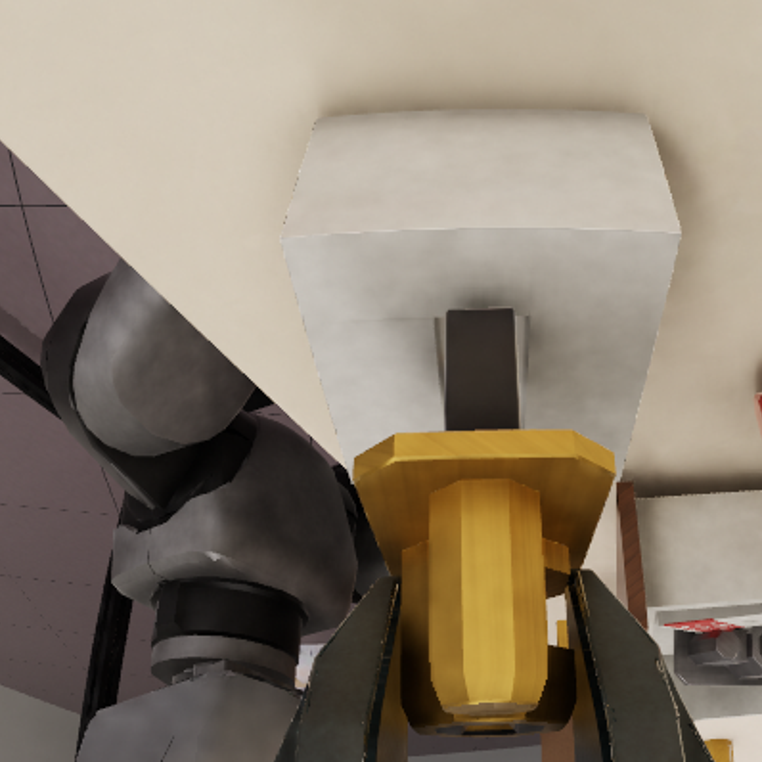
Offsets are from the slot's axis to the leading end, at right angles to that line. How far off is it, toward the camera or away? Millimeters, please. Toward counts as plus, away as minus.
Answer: +10.3 mm
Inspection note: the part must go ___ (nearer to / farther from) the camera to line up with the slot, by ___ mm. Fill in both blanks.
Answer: Farther from, 10.3 mm
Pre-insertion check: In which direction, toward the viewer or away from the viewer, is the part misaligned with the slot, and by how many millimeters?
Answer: Toward the viewer, 10.3 mm
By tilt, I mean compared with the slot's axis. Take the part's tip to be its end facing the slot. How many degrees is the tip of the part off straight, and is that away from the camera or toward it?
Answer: 7°, toward the camera
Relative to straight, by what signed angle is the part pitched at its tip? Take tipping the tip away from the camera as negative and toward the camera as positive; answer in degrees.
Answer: +7°
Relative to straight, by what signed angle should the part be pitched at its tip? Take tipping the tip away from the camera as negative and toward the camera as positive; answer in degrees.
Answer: -7°
